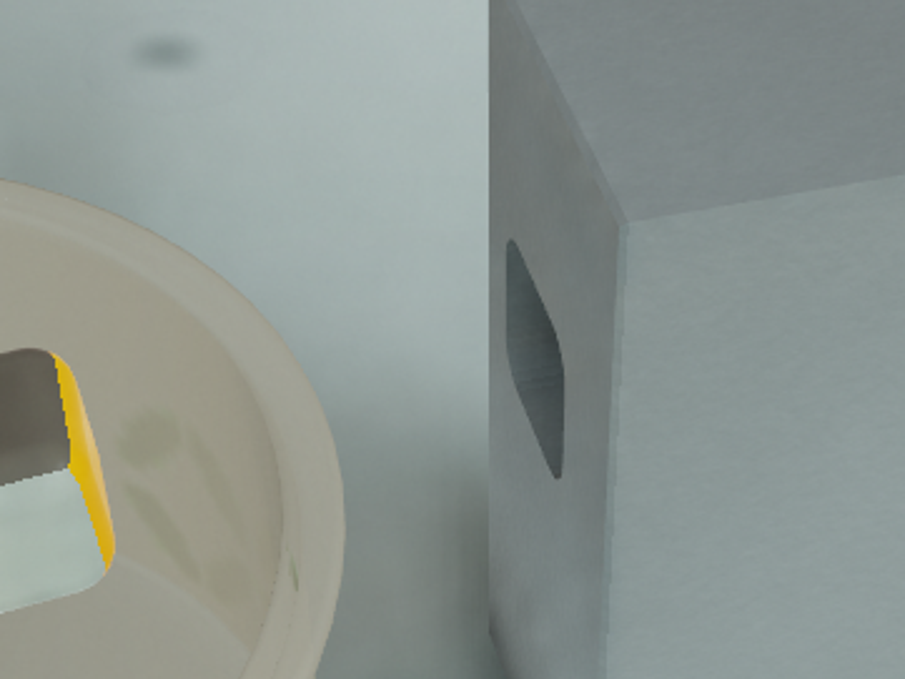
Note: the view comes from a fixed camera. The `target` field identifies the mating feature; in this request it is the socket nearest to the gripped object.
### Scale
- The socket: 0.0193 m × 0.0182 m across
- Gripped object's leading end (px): [95, 458]
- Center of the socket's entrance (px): [533, 358]
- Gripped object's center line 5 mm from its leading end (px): [35, 473]
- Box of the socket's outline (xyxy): [505, 238, 564, 480]
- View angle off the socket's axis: 78°
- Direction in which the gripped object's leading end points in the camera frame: [0.94, -0.24, 0.26]
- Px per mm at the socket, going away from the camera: 2.3
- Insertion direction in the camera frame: [0.93, -0.17, 0.33]
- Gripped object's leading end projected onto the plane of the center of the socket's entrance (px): [541, 371]
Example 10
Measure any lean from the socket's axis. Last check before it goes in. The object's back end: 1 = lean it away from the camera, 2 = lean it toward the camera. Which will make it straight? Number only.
2
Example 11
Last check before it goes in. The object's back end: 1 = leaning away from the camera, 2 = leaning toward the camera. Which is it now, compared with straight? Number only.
1
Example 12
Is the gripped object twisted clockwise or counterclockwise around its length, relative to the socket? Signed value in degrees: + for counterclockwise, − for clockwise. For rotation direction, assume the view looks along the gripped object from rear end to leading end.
0
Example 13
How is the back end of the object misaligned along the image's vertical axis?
Tilted down
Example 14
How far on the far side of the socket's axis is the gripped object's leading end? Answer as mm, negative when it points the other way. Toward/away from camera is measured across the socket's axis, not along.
-2.3
